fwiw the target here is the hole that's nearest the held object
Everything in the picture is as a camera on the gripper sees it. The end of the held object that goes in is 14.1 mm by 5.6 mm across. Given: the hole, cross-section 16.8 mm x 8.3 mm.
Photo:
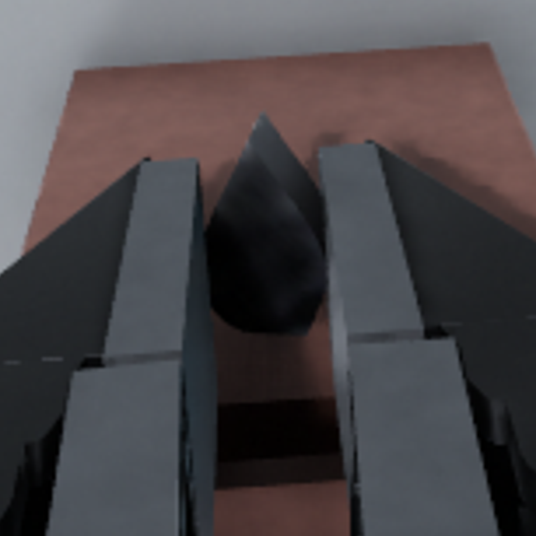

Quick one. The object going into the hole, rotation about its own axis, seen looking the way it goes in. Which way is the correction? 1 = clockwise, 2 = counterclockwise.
2
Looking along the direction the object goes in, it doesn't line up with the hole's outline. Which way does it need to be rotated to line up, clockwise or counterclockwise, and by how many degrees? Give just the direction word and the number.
counterclockwise 16
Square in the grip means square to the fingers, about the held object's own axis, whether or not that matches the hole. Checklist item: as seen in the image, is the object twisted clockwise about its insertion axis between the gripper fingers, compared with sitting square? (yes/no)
Yes
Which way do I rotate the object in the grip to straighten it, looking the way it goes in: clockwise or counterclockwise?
counterclockwise
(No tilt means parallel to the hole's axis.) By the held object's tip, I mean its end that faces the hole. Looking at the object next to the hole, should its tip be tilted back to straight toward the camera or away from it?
Its tip should be tilted back toward the camera.
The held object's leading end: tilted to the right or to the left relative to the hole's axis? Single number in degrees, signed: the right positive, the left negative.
-1
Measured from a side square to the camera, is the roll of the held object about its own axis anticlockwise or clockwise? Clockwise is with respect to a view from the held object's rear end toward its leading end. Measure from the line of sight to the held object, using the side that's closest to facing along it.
Clockwise
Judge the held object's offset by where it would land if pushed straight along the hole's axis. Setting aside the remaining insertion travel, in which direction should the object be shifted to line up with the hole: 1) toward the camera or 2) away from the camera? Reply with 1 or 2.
1
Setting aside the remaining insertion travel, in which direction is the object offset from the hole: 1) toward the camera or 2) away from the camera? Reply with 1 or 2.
2
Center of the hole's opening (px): [276, 428]
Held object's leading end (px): [271, 317]
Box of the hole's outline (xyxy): [194, 394, 360, 464]
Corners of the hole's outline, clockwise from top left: [197, 406], [353, 394], [360, 452], [194, 464]
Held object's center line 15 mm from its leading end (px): [265, 206]
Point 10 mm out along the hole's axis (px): [271, 348]
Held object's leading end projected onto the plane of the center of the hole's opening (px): [274, 368]
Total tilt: 5°
